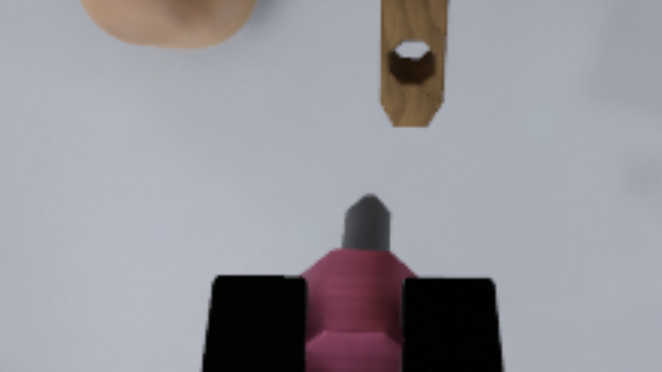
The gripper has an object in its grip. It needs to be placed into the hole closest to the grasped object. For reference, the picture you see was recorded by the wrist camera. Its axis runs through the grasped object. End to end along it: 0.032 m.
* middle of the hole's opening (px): (412, 62)
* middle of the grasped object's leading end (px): (370, 201)
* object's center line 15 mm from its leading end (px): (363, 277)
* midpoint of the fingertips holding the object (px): (357, 305)
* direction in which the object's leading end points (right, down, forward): [0.01, -0.57, 0.82]
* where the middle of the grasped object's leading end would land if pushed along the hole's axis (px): (375, 80)
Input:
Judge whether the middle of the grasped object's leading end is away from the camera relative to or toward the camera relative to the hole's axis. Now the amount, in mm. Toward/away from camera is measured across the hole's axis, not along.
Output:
2.7 mm away
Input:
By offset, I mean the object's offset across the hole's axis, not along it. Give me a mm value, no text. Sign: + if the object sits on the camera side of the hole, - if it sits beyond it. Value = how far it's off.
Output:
-2.7
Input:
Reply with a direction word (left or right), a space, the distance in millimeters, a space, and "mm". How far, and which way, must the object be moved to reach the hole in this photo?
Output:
right 5.2 mm
